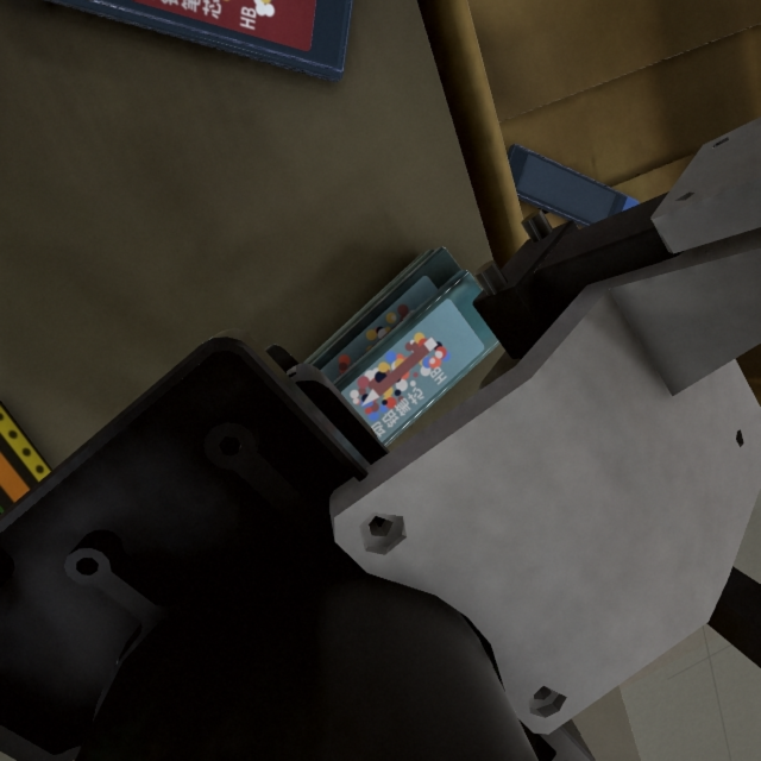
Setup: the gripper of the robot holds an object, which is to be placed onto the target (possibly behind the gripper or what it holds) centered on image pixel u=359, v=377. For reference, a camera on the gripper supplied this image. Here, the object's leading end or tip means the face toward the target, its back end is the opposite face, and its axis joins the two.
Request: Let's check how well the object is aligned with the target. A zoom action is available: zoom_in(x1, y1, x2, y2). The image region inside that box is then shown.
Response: zoom_in(100, 180, 570, 650)
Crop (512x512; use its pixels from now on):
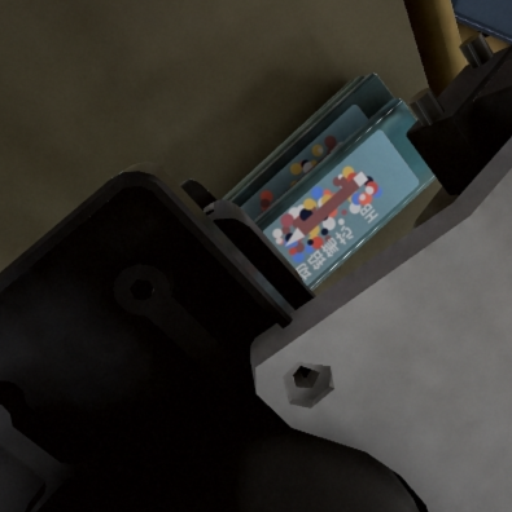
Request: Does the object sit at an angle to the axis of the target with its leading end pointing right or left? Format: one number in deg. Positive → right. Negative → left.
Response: -3.3
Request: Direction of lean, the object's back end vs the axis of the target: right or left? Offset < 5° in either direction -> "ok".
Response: ok
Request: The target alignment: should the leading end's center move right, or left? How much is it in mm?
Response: Left, 4 mm
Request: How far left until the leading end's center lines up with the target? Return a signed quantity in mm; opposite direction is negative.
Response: 4
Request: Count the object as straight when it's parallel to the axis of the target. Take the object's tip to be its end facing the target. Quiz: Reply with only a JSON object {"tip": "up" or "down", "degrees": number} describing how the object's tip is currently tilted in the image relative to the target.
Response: {"tip": "down", "degrees": 3.3}
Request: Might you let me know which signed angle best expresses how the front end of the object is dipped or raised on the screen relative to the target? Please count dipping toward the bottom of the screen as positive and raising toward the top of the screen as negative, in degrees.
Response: +3.3°
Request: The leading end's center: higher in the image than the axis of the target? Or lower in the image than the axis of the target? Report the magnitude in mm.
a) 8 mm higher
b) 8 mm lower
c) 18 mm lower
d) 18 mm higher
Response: b
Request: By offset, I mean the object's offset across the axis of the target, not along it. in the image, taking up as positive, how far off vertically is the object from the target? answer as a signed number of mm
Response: -8 mm
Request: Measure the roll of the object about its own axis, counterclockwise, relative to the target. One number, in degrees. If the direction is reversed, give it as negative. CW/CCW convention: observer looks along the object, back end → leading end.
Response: -1.9
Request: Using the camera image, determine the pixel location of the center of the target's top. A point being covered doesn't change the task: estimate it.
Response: (282, 215)
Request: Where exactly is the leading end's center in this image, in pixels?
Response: (296, 239)
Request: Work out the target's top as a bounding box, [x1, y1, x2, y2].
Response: [141, 80, 421, 338]
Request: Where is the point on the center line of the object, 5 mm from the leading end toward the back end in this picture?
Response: (299, 242)
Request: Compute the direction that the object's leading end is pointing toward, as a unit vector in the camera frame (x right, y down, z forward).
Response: [-0.25, -0.16, 0.96]
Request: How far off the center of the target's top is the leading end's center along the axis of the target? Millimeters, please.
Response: Can't tell exactly from nearly end-on: roughly 0 to 17 mm. A side view would help.
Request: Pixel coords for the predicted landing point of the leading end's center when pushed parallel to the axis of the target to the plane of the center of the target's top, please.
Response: (293, 235)
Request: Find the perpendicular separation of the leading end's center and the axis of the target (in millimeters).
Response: 8 mm
